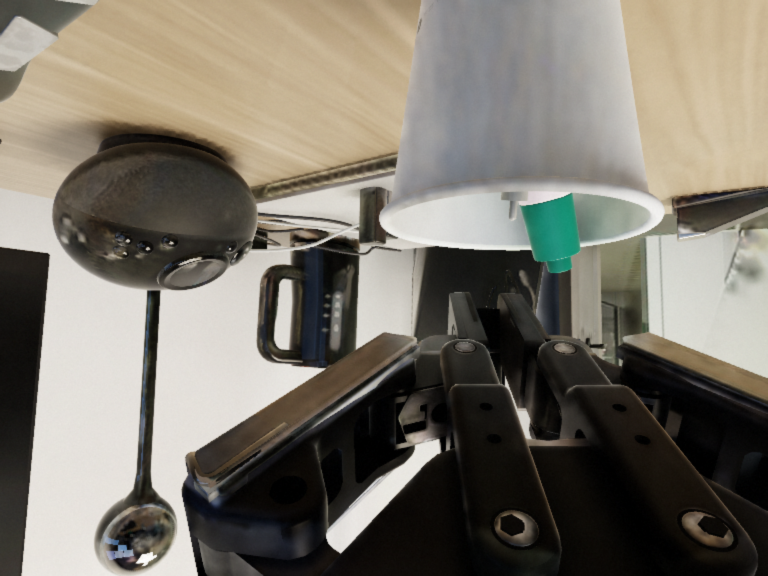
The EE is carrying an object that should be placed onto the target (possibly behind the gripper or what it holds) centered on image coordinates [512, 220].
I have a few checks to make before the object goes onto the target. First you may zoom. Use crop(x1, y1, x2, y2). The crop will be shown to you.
crop(410, 190, 570, 350)
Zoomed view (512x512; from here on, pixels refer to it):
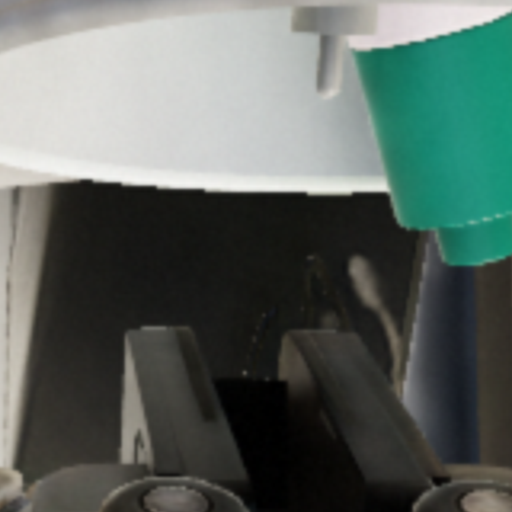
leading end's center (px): [233, 381]
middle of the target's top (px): [328, 96]
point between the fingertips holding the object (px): [233, 411]
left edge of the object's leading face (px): [173, 381]
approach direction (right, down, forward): [0.02, -1.00, 0.09]
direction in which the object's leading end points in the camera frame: [0.01, -1.00, 0.10]
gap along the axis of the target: 31 mm
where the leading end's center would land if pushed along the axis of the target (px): [234, 92]
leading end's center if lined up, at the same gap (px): [329, 384]
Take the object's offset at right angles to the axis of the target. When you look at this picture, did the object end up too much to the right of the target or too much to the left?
left
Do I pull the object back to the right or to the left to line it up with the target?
right
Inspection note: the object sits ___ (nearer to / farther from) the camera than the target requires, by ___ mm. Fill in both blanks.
Nearer to, 3 mm
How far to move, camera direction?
3 mm away from the camera.
